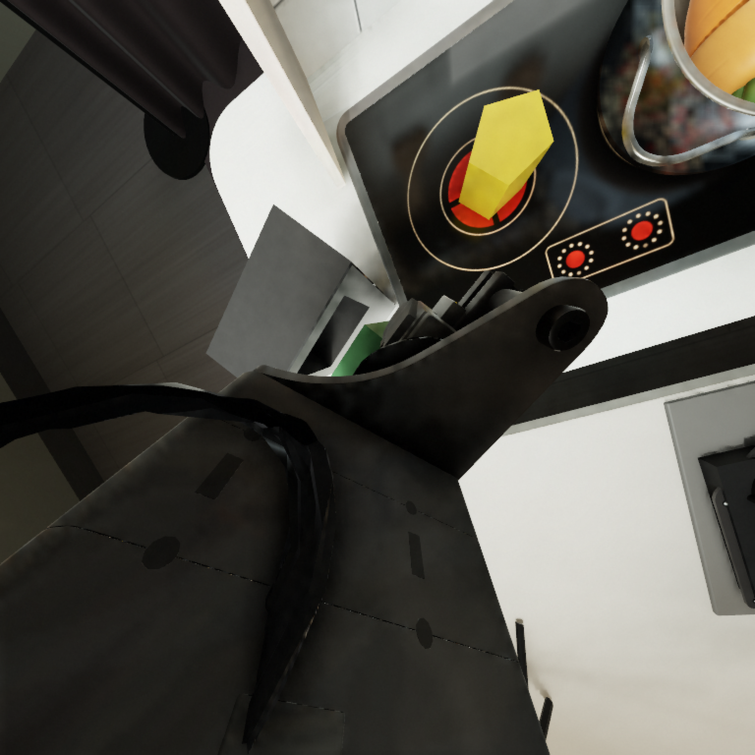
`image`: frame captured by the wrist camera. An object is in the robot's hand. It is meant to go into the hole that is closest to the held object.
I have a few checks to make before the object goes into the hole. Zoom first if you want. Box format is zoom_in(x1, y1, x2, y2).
zoom_in(230, 240, 430, 440)
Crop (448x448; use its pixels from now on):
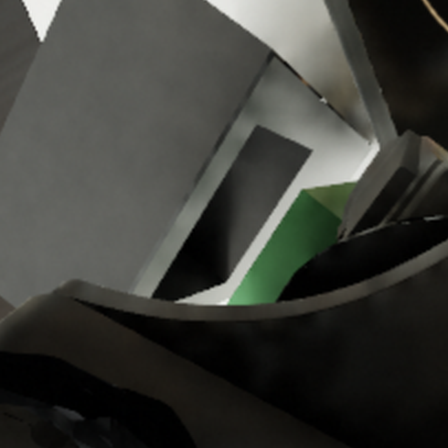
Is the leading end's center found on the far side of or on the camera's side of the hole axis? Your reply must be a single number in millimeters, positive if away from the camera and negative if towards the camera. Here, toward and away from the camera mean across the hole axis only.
-3.8
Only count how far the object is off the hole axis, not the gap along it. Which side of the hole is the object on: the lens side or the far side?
the lens side
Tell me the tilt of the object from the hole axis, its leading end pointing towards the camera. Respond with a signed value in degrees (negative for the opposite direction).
-1
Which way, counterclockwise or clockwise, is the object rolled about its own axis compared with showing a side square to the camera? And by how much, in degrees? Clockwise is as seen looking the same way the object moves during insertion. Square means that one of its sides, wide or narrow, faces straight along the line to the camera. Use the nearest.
22° counterclockwise
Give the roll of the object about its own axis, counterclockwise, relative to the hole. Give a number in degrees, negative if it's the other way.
7
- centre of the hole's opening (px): (237, 222)
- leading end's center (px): (283, 259)
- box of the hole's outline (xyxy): [139, 124, 313, 315]
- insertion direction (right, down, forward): [-0.80, -0.60, 0.04]
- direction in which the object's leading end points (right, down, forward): [-0.78, -0.63, 0.06]
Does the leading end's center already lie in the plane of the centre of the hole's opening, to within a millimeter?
no
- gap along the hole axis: 13.2 mm
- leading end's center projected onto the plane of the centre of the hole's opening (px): (232, 220)
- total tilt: 2°
